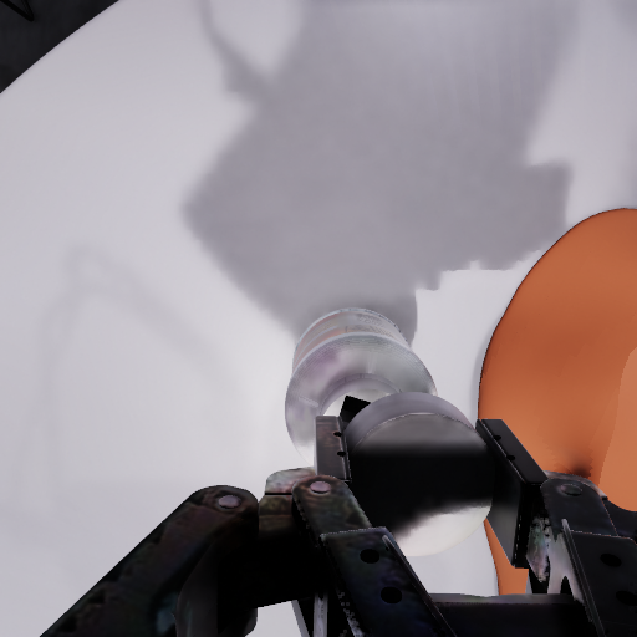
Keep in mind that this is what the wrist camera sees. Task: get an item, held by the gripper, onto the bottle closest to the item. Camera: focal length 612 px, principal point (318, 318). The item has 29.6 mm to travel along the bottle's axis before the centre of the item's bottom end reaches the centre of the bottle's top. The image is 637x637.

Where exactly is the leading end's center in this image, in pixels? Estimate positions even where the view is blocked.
(408, 460)
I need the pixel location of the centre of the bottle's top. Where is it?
(366, 435)
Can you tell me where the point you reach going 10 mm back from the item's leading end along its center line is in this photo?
(415, 477)
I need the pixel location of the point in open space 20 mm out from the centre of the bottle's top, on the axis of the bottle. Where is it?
(372, 459)
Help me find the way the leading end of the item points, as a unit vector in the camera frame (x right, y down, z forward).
[-0.04, -0.22, 0.98]
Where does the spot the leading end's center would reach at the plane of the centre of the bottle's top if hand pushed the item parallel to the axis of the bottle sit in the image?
(395, 423)
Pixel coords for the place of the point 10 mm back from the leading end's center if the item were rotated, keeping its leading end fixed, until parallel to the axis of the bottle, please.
(413, 475)
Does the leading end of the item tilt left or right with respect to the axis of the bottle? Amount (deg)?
2 degrees left
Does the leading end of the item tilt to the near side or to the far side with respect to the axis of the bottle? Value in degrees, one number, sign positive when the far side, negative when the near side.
-4
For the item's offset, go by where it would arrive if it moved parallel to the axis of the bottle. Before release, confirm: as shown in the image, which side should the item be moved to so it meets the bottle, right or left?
Left
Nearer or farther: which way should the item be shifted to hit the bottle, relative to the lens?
Farther
